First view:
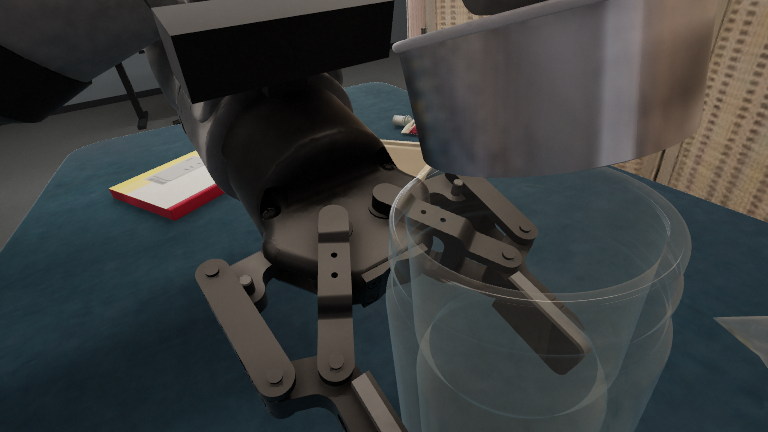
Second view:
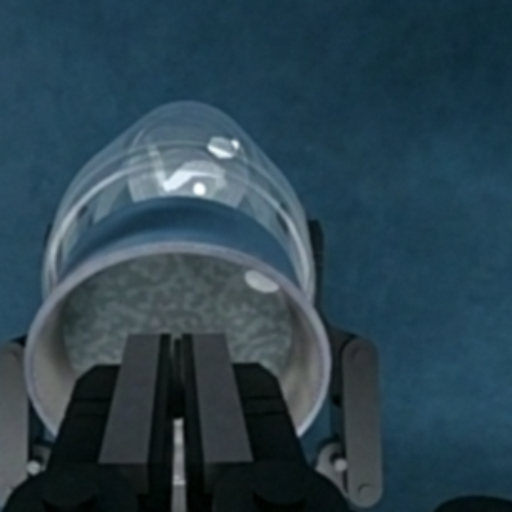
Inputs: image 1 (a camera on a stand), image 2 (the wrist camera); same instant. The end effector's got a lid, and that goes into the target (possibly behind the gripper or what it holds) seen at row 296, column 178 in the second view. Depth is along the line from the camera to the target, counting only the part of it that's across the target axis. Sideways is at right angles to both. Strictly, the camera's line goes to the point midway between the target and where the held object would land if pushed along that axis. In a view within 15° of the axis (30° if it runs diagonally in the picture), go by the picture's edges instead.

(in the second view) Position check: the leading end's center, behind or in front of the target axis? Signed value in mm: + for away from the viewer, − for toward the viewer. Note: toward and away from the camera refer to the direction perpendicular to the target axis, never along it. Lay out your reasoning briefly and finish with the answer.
The second view: leading end at (178, 314), target at (178, 296)
The first view: leading end at (543, 133), target at (524, 207)
Let g be the gap along the axis, d the offset away from the second view's camera, and s the offset to the right in the second view
s ≈ 0.2 mm
In the second view it looks 3.4 mm out along the axis: 0.33 g + 0.94 d = 3.4
In the first view it looks 14.7 mm out along the axis: 0.86 g + 0.33 d - 0.39 s = 14.7
Solving: g = 18.3 mm, d = -2.8 mm
Final answer: -2.8

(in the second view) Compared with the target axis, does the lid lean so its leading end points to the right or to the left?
left

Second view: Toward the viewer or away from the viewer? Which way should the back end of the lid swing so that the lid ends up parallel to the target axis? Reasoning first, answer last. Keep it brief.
If it were straight, the lid would be seen about 21° from end-on
It's seen about 32° from end-on
Its back end leans 32 - 21 = 11° away from the viewer, so its leading end points toward the viewer
Final answer: toward
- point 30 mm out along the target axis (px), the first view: (538, 68)
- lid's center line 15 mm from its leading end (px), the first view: (537, 51)
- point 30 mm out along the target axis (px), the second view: (174, 352)
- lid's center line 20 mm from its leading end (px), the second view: (177, 377)
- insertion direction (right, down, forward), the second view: [0.01, -0.49, 0.87]
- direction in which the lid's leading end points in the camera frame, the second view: [-0.01, -0.65, 0.76]
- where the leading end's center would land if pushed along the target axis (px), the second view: (180, 284)
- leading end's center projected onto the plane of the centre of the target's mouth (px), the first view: (533, 213)
